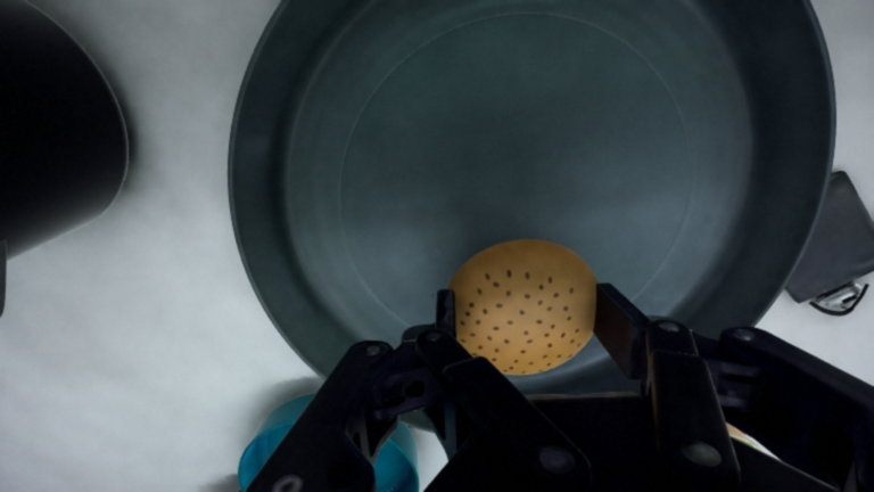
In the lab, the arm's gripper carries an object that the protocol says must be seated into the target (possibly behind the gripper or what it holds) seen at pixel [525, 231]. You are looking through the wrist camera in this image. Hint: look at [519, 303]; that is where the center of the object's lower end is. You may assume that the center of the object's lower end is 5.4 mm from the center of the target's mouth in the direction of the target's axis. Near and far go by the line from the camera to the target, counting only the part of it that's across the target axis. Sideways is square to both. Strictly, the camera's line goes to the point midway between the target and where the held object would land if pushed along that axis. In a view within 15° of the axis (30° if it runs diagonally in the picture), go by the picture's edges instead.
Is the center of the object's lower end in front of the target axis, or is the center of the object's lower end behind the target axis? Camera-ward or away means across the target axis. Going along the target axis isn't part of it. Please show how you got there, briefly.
Leading end at [519, 303], target at [525, 231]
Gap along the axis ≈ 5.4 mm
Pushed straight in, it lands at [516, 297]
Its miss has a component of 56.1 px away from the viewer
Scale that way ≈ 1.99 px/mm
Offset = 56.1 / 1.99 = 28.2 mm
Answer: Behind
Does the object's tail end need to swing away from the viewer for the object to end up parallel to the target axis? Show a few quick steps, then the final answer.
If it were straight, the object would be seen about 33° from end-on
It's seen about 37° from end-on
Its tail end leans 37 - 33 = 4° away from the viewer, so its leading end points toward the viewer
Answer: No
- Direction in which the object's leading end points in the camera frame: [-0.03, -0.45, 0.89]
